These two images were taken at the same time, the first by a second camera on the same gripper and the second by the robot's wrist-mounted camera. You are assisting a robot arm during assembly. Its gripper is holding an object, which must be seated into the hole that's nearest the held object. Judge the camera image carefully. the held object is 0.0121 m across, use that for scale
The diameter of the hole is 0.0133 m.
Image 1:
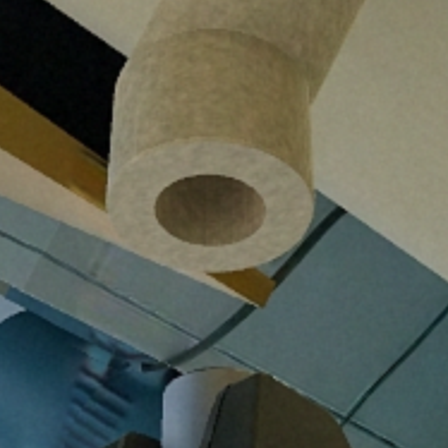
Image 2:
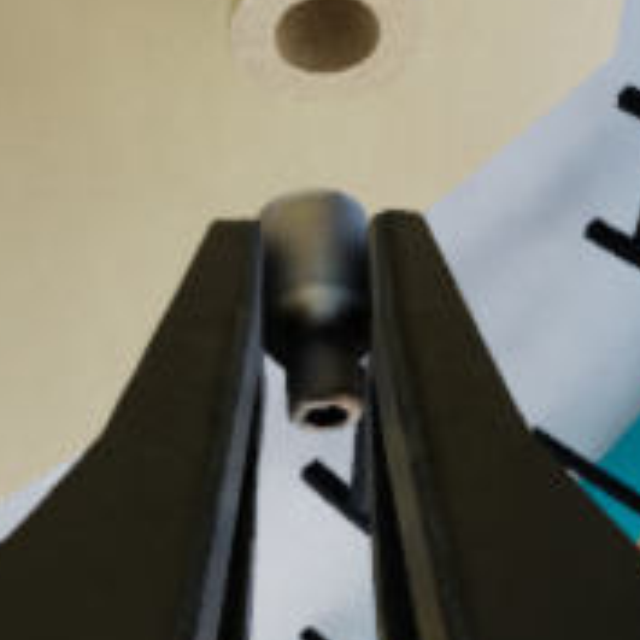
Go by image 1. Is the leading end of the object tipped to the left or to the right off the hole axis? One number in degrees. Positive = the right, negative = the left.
0
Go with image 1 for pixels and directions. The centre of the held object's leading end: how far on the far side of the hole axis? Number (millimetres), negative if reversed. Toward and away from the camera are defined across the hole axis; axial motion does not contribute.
-4.1
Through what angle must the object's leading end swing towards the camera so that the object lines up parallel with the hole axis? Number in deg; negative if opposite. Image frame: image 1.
0
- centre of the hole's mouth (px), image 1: (210, 211)
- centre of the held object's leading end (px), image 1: (222, 392)
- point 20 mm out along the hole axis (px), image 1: (208, 356)
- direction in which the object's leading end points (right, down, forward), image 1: [0.01, -0.81, 0.58]
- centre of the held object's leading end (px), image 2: (310, 220)
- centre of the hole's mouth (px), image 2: (327, 34)
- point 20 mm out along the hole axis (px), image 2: (341, 157)
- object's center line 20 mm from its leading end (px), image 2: (324, 385)
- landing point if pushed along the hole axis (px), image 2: (296, 48)
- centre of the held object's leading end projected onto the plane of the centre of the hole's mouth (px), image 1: (223, 189)
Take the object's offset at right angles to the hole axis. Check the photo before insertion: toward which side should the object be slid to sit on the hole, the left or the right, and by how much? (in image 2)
The right, 3.9 mm
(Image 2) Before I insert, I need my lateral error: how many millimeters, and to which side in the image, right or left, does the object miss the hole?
3.9 mm, left
